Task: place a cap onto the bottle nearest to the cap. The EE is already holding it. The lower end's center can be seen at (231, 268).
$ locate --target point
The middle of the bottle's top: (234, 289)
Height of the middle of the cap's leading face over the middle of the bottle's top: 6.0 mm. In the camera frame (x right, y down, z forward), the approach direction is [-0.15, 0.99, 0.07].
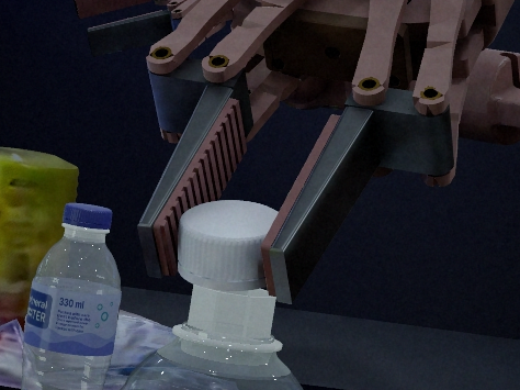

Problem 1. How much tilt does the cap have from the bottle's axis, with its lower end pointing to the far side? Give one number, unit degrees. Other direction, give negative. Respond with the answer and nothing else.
17
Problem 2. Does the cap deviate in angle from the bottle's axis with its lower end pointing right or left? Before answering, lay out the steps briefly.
Lower end at (231, 268)
10 mm back along its center line: (232, 235)
If it were straight, that would be at (237, 233)
The difference has a component of 4.3 px left
At about 3.6 px/mm, that's 4.3 / 3.6 = 1.2 mm
Its top leans asin(1.2 / 10) = 7° that way, so its lower end points right
Answer: right
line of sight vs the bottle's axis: 82°
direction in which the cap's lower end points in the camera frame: [-0.01, 0.93, 0.36]
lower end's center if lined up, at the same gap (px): (238, 268)
